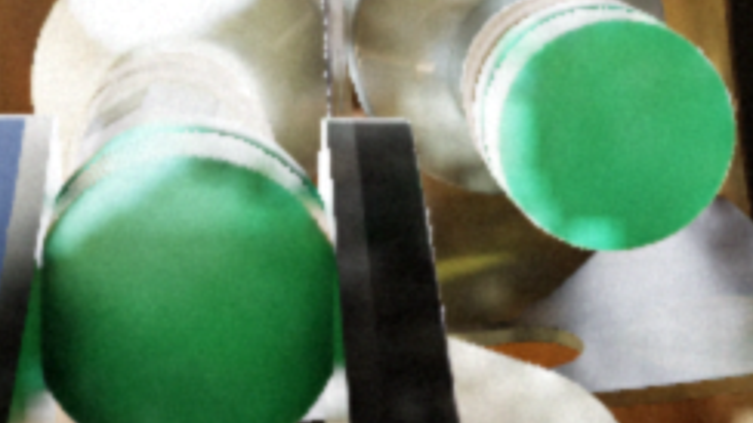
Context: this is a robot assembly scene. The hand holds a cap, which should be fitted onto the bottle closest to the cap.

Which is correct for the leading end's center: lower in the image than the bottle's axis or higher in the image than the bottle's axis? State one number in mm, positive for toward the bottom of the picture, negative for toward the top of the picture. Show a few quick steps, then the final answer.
Leading end at (189, 252), bottle at (160, 198)
Gap along the axis ≈ 28.3 mm
Pushed straight on, it lands at (201, 175)
Its miss has a component of 23.7 px toward the top of the picture
Scale that way ≈ 8.95 px/mm
Offset = 23.7 / 8.95 = 2.6 mm
=> -2.6

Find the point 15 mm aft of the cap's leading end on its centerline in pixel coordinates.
(186, 307)

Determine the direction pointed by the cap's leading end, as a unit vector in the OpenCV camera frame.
[0.00, -0.15, 0.99]
